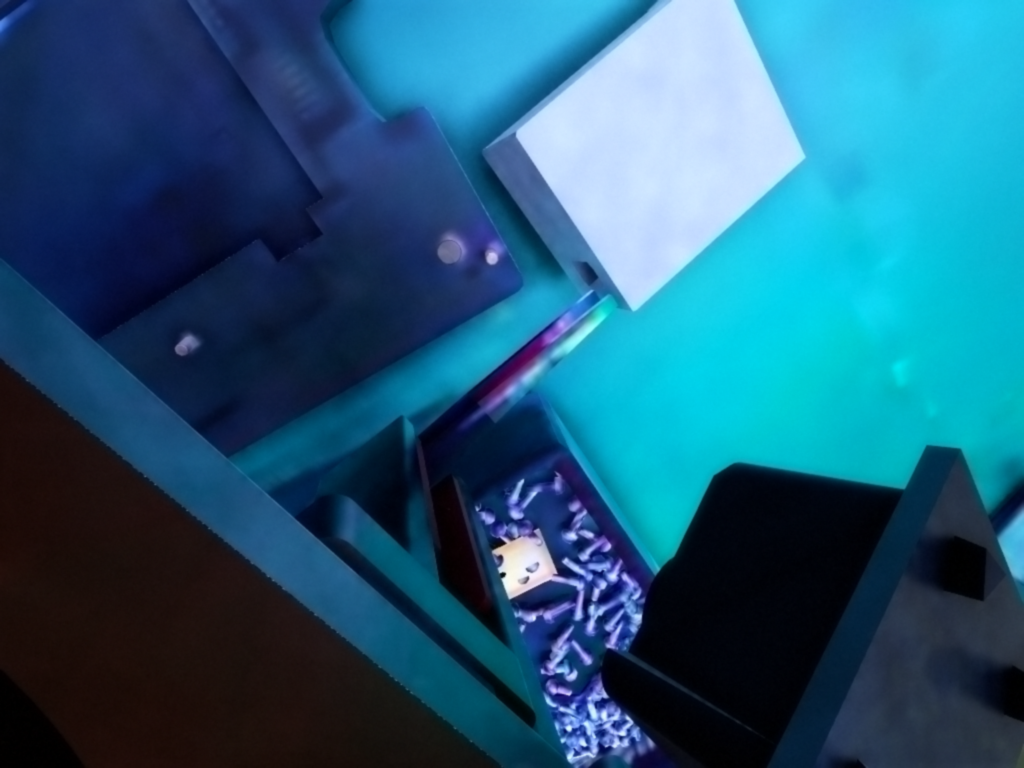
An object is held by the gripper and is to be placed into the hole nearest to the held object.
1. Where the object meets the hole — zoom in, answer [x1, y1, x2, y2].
[480, 250, 650, 420]
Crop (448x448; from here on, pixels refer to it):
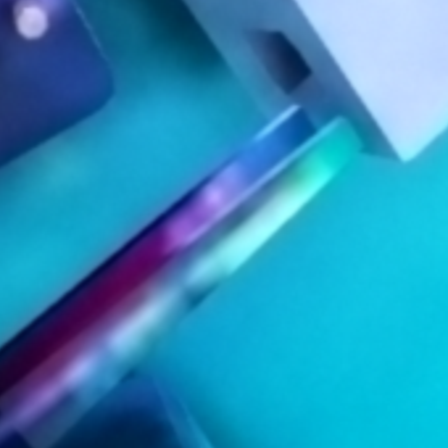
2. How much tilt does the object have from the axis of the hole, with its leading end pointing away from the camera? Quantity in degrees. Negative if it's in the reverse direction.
+1
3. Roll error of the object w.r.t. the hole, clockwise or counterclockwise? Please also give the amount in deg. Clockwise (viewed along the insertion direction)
6° clockwise
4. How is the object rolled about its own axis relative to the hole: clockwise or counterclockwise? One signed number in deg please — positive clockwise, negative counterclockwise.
+6
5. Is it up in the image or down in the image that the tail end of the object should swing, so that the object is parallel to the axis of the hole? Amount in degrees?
1° up
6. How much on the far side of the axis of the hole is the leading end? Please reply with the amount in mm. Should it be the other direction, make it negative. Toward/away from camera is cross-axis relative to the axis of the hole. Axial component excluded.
-1.8
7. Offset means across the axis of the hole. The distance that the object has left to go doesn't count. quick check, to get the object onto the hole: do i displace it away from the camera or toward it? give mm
away from the camera, 1.8 mm
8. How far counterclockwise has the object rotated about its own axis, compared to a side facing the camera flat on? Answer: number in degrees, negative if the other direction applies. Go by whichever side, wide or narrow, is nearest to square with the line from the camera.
-29
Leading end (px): (328, 124)
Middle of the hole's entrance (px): (284, 64)
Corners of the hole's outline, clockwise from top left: (237, 28), (285, 31), (333, 102), (283, 95)
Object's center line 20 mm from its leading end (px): (157, 280)
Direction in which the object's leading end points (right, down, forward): [0.73, -0.67, 0.11]
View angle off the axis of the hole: 72°
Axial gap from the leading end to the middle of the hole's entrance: 1.1 mm
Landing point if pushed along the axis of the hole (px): (338, 115)
